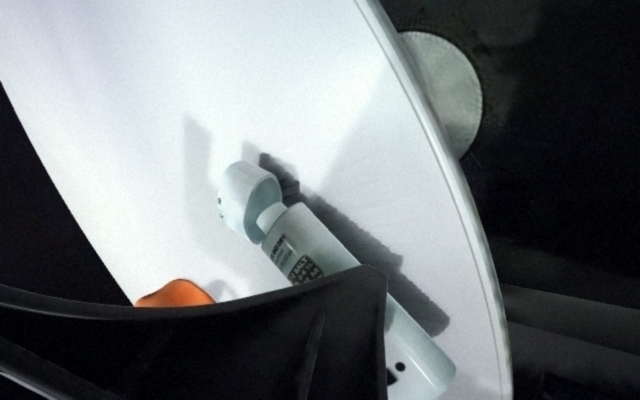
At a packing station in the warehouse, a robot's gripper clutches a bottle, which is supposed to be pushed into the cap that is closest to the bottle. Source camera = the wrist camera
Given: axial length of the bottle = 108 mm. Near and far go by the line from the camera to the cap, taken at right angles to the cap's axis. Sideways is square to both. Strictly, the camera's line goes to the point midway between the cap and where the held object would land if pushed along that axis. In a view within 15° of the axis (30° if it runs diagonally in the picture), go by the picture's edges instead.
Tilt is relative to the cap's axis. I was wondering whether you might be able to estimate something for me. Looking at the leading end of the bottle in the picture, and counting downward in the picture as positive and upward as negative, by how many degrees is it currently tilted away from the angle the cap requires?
-16.8°
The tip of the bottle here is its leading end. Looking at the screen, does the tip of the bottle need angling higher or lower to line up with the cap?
Lower
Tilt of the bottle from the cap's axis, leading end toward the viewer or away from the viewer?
Toward
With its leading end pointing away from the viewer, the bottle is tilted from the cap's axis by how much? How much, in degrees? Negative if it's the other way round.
-9.6
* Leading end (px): [269, 213]
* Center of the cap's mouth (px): [264, 211]
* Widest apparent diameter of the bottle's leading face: 33 px
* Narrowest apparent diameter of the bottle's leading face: 12 px
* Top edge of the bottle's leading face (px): [281, 202]
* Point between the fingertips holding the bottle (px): [352, 291]
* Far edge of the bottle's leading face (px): [275, 216]
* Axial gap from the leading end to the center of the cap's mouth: 4.1 mm
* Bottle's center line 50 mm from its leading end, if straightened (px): [346, 257]
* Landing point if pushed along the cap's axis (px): [264, 210]
